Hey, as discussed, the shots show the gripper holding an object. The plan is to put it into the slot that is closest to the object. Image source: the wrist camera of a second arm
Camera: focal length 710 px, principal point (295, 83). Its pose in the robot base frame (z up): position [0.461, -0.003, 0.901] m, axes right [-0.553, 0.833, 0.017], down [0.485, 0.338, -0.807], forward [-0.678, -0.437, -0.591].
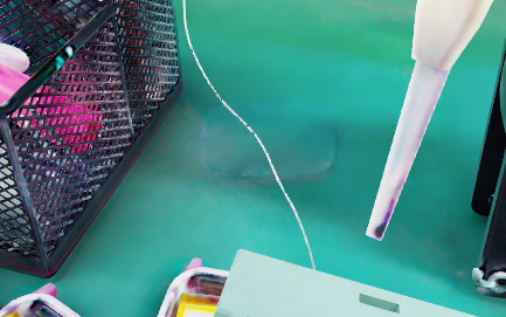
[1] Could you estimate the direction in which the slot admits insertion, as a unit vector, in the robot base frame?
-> [0.44, 0.00, -0.90]
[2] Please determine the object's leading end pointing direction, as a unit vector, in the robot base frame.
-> [0.42, -0.02, -0.91]
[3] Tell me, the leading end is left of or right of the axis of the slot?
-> left
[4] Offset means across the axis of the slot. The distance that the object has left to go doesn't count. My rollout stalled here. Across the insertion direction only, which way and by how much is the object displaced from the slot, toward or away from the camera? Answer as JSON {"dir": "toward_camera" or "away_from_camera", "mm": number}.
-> {"dir": "toward_camera", "mm": 4}
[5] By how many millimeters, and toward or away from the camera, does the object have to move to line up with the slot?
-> 4 mm away from the camera.
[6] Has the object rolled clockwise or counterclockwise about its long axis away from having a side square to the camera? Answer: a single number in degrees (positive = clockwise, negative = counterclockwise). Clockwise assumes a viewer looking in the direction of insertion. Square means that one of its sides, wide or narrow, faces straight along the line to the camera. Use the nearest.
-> 7
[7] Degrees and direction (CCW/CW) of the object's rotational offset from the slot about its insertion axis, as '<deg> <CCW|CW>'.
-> 16 CW
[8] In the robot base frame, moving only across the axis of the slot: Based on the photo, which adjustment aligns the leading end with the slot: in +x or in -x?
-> -x
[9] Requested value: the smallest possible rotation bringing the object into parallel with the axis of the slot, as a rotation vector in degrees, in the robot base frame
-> [1, -1, 1]
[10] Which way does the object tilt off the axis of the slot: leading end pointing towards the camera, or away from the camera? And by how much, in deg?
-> 1 degree away
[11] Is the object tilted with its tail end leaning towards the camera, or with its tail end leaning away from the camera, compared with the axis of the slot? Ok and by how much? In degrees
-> 1 degree towards
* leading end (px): (373, 237)
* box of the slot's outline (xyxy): [359, 292, 400, 314]
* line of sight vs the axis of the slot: 62 degrees
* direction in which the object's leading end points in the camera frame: [-0.27, 0.93, 0.26]
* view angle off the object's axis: 65 degrees
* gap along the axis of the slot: 13 mm
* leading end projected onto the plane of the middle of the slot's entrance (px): (352, 304)
